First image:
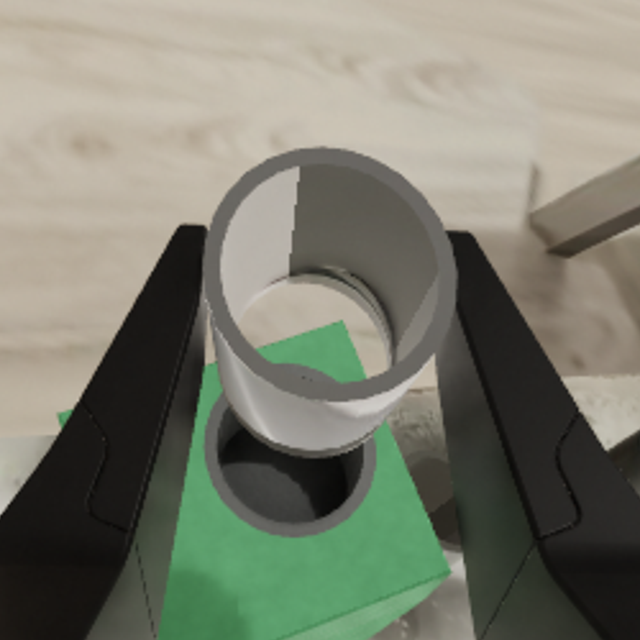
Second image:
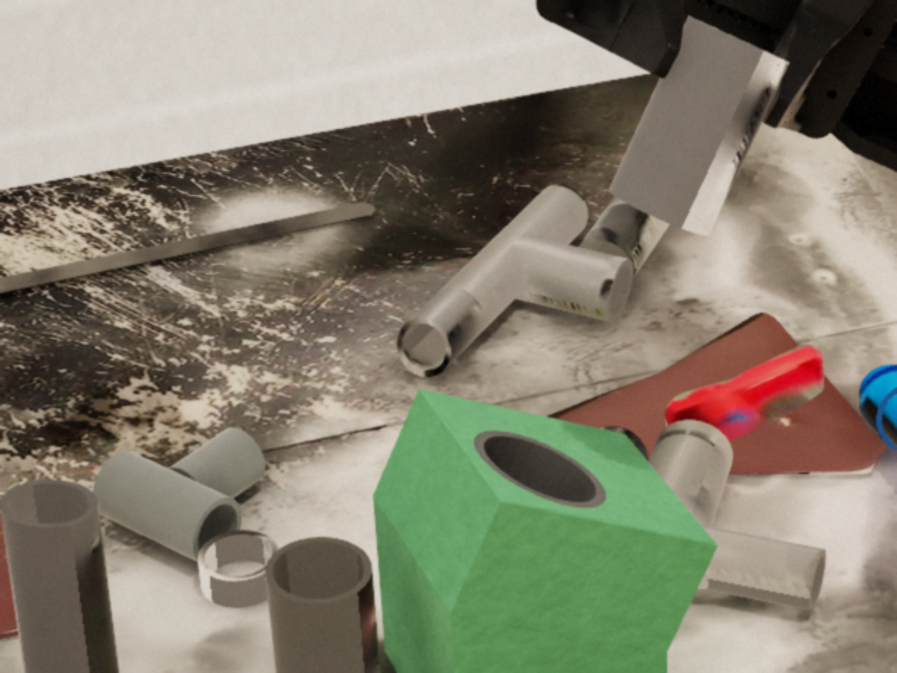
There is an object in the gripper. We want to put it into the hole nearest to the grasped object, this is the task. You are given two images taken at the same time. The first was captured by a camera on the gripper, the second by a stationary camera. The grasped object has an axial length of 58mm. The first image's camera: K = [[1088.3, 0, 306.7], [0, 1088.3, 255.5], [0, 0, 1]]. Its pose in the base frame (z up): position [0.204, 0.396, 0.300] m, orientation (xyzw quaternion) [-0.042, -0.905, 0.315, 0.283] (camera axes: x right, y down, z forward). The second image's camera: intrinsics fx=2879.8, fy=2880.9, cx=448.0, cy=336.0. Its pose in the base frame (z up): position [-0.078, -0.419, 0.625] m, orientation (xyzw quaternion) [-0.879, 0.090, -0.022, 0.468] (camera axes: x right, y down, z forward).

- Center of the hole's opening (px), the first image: (289, 447)
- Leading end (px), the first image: (308, 362)
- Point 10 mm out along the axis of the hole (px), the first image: (292, 435)
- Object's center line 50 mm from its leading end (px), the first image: (325, 286)
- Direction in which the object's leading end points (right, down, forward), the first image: [-0.05, 0.30, 0.95]
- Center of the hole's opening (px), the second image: (540, 468)
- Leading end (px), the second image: (658, 214)
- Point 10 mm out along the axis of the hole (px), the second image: (553, 440)
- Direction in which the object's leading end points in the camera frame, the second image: [-0.41, 0.90, 0.15]
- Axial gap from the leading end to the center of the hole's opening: 86.4 mm
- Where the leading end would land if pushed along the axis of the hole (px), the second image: (548, 458)
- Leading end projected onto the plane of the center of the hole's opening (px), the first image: (277, 488)
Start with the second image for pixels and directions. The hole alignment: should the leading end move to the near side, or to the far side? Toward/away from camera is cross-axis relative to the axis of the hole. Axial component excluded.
Near side
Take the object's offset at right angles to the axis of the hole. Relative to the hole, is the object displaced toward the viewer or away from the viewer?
Away from the viewer
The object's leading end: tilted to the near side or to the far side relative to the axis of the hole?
Near side
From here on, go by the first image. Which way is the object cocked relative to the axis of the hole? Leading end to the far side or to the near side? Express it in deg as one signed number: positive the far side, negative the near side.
+10
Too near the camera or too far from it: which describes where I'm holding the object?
Too near the camera.
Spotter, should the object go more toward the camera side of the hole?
No
